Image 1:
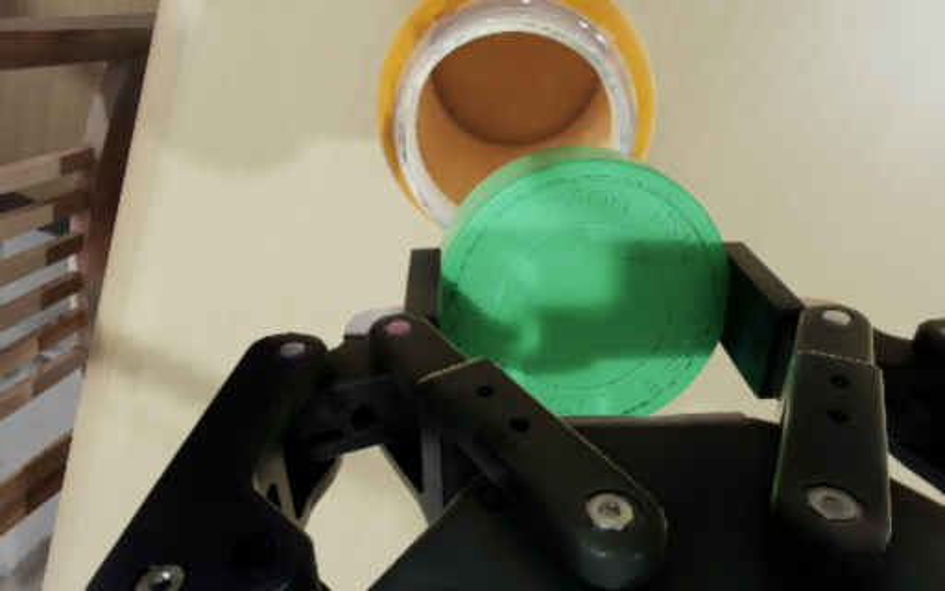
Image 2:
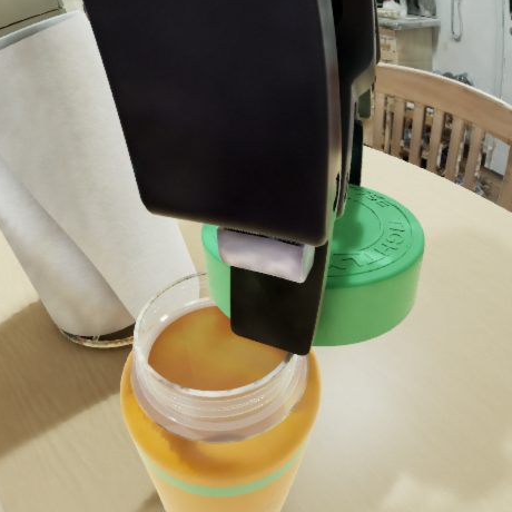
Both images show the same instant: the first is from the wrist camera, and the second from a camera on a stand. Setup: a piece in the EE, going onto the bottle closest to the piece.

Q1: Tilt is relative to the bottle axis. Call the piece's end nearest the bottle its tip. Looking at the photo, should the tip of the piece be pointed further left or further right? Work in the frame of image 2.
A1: It should be pointed further left.
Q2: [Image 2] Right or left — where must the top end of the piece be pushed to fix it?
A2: It must be pushed to the right.
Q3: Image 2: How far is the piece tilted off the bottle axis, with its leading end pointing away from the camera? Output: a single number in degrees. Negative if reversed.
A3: -7.7
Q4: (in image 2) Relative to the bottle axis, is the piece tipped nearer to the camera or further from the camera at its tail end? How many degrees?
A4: 7.7° further
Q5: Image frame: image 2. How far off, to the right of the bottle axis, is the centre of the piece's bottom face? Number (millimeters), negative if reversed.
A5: 34
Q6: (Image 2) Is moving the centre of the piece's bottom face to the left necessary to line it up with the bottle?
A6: yes
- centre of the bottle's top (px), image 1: (511,147)
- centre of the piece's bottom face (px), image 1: (569,282)
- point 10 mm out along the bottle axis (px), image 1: (511,156)
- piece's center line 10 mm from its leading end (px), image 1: (577,297)
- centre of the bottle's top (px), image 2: (216,323)
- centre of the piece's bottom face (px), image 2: (312,271)
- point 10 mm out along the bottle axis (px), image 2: (214,303)
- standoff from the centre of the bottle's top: 21 mm
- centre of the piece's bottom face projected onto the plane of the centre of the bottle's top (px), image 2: (307,316)
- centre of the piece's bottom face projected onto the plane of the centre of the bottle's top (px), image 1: (564,251)
